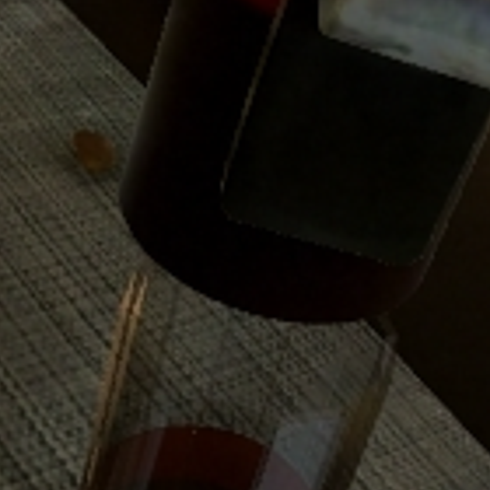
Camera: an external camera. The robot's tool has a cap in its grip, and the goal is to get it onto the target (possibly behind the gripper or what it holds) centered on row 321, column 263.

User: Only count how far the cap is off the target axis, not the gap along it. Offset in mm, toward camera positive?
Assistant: -13 mm
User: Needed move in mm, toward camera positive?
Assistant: 13 mm
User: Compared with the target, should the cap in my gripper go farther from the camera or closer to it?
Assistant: It should go closer to the camera.
